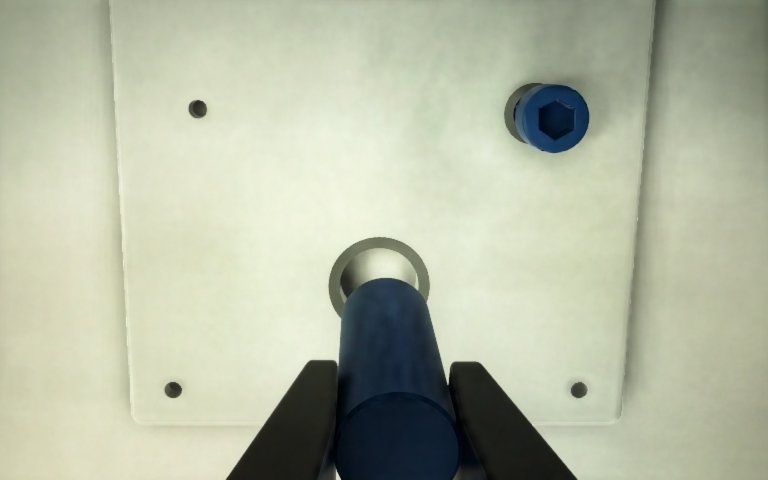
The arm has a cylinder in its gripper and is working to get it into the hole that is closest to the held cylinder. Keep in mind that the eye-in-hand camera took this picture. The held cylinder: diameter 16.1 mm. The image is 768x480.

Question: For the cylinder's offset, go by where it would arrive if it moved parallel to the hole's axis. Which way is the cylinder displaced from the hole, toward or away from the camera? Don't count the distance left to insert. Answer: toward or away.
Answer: toward
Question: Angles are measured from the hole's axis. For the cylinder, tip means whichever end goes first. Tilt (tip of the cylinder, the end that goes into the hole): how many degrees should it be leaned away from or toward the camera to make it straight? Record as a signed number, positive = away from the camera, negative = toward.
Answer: 2°
